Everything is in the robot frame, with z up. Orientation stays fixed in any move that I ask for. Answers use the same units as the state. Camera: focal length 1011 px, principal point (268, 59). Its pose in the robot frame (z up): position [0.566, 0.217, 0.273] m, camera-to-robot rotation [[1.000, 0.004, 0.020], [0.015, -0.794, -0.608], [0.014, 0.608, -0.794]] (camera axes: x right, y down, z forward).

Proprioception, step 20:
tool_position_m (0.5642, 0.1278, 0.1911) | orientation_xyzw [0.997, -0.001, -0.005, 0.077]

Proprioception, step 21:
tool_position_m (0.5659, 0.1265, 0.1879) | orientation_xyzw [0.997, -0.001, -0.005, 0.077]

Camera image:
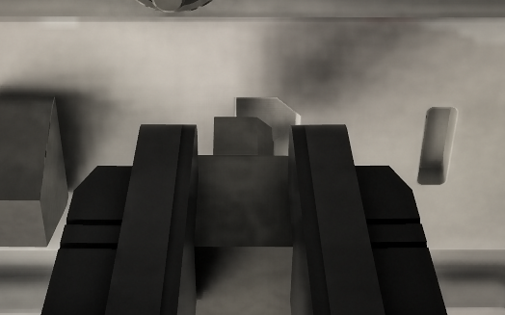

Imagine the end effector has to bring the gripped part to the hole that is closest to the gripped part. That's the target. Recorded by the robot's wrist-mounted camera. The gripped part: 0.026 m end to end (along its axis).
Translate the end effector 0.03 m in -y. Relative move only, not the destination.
(0.0000, -0.0300, 0.0000)
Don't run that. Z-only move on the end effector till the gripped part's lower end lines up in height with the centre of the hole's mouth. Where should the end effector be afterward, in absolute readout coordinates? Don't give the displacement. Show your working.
Now at (0.5659, 0.1265, 0.1879)
Move by (0.0000, 0.0000, -0.0113)
x: 0.5659 + 0.0000 = 0.5659
y: 0.1265 + 0.0000 = 0.1265
z: 0.1879 - 0.0113 = 0.1766
Final answer: (0.5659, 0.1265, 0.1766)
